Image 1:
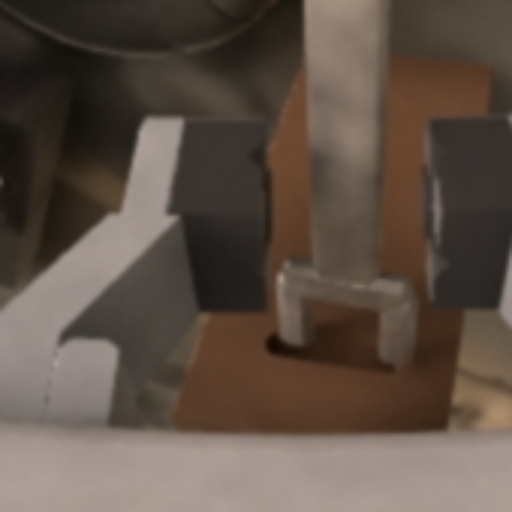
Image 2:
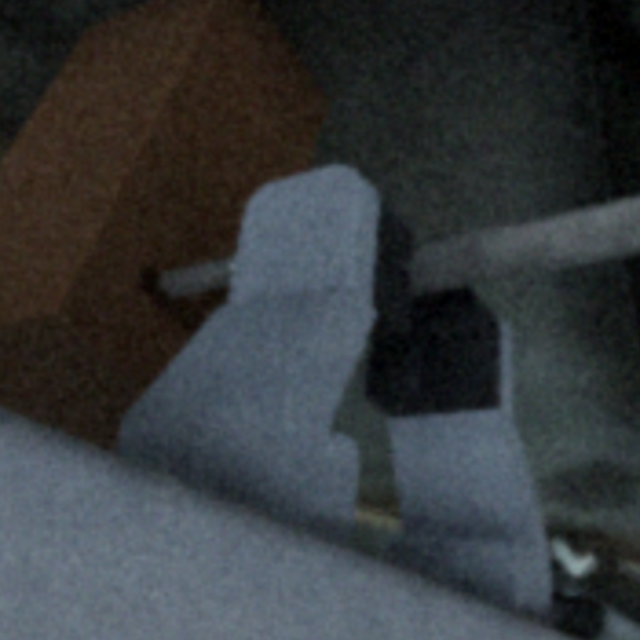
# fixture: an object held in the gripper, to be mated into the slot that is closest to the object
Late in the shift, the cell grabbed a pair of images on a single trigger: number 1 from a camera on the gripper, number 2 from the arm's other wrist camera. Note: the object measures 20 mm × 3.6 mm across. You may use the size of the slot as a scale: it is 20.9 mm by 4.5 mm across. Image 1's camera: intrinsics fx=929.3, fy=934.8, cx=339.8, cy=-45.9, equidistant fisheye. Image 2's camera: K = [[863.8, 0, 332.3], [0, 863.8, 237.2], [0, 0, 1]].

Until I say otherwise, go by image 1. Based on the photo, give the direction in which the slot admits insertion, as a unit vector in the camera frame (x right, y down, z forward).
[0.01, 0.85, 0.53]

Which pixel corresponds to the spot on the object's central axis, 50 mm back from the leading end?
(346, 98)

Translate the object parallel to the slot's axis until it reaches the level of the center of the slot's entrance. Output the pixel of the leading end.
(346, 352)

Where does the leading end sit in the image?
(346, 349)

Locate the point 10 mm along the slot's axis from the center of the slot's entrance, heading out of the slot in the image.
(331, 314)

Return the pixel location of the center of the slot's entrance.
(333, 352)

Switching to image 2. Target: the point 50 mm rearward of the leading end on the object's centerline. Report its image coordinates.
(467, 259)

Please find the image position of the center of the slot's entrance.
(180, 310)

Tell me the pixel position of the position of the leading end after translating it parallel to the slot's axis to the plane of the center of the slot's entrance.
(187, 315)

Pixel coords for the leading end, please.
(190, 314)

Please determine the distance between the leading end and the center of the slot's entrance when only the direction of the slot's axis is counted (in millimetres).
0.7 mm

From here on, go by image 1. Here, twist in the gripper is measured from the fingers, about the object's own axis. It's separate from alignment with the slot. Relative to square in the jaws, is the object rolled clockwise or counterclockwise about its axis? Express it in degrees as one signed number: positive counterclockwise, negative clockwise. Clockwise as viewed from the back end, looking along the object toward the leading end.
-14.5

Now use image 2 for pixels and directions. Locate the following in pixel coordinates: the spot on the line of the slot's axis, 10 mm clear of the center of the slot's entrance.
(226, 301)

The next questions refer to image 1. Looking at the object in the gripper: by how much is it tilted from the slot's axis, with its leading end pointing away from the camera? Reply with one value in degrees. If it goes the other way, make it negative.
-0.5

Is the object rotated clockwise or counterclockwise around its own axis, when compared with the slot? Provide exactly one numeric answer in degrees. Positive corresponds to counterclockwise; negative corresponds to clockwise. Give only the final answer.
-2.5

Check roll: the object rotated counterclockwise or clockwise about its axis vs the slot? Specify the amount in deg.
clockwise, 2.5 degrees
